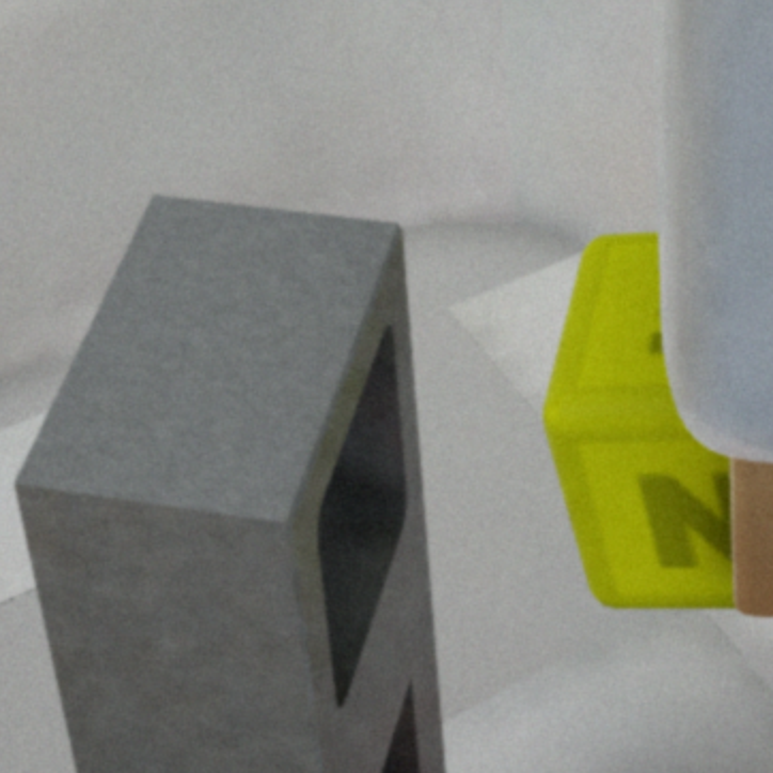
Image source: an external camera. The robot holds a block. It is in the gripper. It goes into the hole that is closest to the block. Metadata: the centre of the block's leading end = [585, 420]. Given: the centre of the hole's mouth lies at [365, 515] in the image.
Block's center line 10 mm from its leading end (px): [665, 418]
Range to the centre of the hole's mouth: 35.3 cm
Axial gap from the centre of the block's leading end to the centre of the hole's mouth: 0.028 m
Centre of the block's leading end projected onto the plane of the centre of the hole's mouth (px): [366, 391]
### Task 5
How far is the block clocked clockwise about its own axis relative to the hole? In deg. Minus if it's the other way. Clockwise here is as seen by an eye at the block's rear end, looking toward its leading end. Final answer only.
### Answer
1
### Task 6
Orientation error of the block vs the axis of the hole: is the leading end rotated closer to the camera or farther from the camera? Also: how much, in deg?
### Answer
7° farther
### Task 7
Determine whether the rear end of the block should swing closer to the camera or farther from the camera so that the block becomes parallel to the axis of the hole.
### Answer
Farther
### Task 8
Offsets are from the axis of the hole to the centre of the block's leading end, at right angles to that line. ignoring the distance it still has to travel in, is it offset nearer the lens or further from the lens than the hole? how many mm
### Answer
nearer the lens, 8 mm
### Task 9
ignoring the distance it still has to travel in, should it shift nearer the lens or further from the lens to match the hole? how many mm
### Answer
further from the lens, 8 mm
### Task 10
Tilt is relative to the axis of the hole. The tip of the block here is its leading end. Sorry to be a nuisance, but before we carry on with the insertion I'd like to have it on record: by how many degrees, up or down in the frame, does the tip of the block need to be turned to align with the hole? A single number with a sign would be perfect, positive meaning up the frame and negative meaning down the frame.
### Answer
+8°
